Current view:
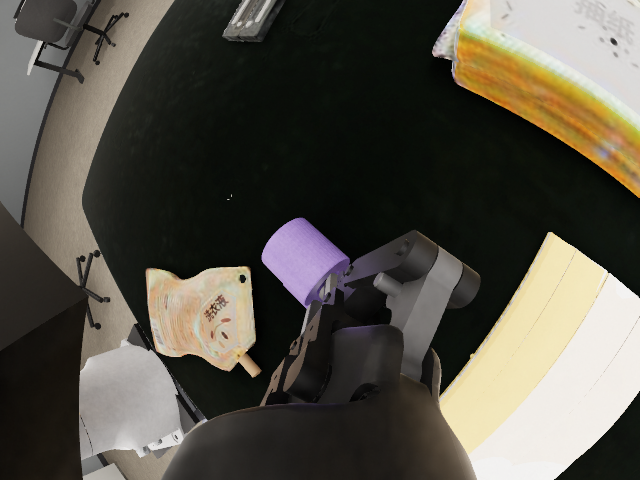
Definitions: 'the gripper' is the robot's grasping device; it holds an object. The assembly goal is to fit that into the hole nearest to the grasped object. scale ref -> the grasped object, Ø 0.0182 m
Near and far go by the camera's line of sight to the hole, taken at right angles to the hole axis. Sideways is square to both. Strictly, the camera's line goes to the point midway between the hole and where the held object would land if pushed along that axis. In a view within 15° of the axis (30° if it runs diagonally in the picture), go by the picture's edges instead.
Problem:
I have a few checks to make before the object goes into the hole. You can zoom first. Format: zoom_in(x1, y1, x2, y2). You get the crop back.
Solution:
zoom_in(270, 220, 370, 320)
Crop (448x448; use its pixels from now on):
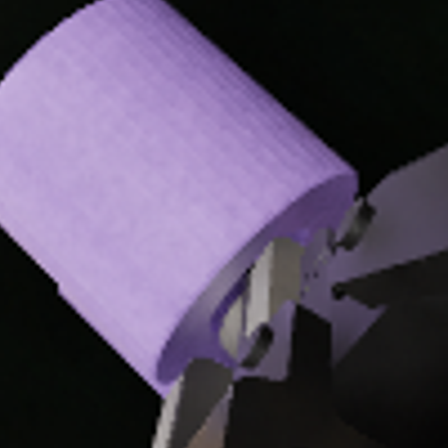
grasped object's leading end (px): [259, 307]
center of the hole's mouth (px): [259, 281]
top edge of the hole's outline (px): [307, 230]
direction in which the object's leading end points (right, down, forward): [-0.62, -0.56, 0.55]
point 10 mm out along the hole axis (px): [309, 328]
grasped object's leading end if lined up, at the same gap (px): [274, 295]
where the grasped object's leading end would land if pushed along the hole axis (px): [243, 292]
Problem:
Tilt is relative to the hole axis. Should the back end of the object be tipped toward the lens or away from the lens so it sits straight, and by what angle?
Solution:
Away from the lens, 14°
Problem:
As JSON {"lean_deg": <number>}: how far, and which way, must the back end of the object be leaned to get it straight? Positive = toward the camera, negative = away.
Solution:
{"lean_deg": -14}
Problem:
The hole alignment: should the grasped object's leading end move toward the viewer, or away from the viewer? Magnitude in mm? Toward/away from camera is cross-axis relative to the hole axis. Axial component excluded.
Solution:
Unclear from this view: somewhere between 5.0 mm toward and 7.0 mm away. I'd look again from closer, or from another side.
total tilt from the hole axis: 14 degrees
